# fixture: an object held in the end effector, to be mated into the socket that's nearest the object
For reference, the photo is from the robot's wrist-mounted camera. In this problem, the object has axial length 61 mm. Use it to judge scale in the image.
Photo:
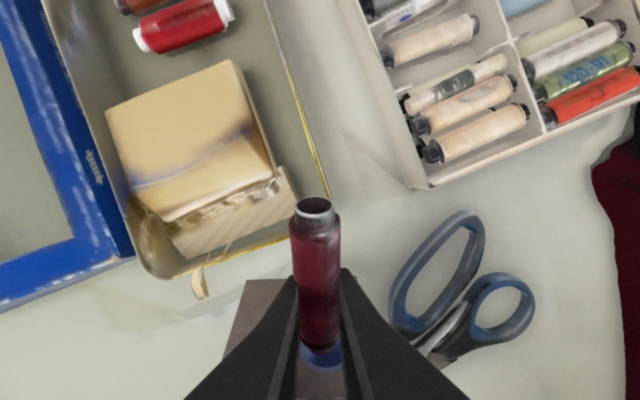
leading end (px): (320,341)
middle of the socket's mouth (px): (326,348)
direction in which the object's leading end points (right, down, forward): [0.03, 0.88, 0.48]
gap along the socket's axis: 7.0 mm
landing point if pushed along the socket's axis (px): (321,354)

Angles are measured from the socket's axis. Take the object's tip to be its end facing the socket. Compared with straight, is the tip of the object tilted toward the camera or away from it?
The tip is tilted 3.8° away from the camera.

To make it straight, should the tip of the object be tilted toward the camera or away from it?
The tip should be tilted 3.8° toward the camera.

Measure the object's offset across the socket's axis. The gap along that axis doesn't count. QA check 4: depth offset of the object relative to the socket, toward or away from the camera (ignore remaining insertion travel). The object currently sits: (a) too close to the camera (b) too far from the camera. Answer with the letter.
a

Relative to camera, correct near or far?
Far

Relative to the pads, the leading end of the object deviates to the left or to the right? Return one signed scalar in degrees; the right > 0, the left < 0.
1.0
